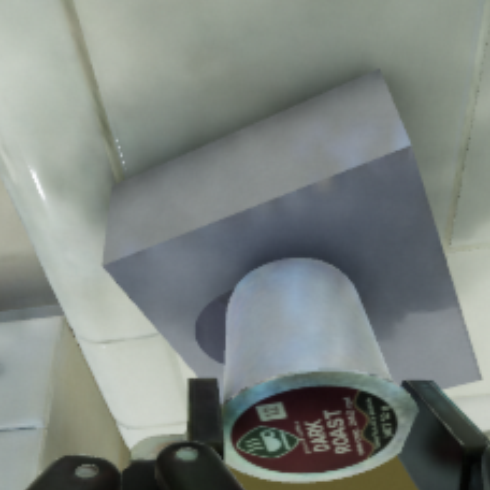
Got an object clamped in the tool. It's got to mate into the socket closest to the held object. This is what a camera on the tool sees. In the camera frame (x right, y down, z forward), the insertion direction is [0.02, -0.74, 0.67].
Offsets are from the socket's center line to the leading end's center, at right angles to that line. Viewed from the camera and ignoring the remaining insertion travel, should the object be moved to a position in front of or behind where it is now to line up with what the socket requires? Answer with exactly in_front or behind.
behind
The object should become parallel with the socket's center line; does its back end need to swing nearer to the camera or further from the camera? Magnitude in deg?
1° further
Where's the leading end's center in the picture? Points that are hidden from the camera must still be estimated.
(290, 298)
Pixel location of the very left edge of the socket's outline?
(195, 338)
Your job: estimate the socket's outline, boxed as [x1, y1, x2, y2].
[194, 283, 332, 370]
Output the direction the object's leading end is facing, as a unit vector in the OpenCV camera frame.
[0.01, -0.73, 0.69]
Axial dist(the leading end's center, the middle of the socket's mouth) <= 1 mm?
yes
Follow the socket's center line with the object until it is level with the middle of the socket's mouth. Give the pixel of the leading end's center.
(289, 297)
